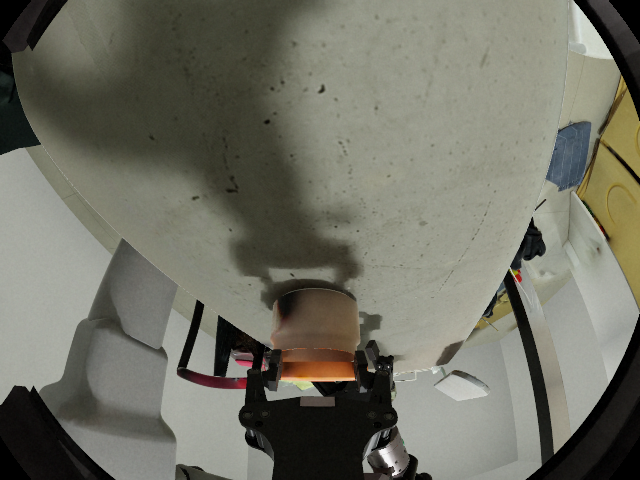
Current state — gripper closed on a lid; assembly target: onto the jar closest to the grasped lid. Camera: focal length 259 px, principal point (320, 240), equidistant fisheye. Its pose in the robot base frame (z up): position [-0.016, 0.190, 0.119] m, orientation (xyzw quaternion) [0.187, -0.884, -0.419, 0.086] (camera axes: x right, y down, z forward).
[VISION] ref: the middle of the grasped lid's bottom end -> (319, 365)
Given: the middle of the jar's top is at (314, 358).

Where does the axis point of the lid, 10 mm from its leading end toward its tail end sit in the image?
(319, 376)

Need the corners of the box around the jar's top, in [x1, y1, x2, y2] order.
[272, 347, 357, 366]

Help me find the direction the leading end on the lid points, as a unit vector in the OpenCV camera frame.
[0.00, -0.84, 0.54]

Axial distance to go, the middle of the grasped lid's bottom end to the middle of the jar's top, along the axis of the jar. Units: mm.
10.2 mm

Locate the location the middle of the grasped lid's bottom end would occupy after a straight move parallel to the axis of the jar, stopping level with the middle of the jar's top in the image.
(319, 355)

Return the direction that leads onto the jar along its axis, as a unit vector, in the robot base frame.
[0.00, 0.00, -1.00]

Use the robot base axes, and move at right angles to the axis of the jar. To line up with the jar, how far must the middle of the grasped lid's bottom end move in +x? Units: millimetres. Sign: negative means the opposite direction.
-1.5

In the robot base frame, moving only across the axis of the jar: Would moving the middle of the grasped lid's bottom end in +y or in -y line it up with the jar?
+y

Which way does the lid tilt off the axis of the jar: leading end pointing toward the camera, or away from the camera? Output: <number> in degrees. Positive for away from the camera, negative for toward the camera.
-6.9

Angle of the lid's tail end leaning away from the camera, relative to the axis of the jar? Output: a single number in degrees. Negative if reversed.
6.9

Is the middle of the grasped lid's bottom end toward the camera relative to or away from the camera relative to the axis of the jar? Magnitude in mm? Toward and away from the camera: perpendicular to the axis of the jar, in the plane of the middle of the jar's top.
Can't tell exactly from this view: somewhere between 26.0 mm toward and 7.0 mm toward. I'd look again from closer, or from another side.

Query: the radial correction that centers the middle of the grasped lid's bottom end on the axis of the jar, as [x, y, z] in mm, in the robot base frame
[-1.5, 13.6, 0.0]

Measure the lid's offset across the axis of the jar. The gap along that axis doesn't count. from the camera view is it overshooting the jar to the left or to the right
to the right

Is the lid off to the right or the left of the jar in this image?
The right
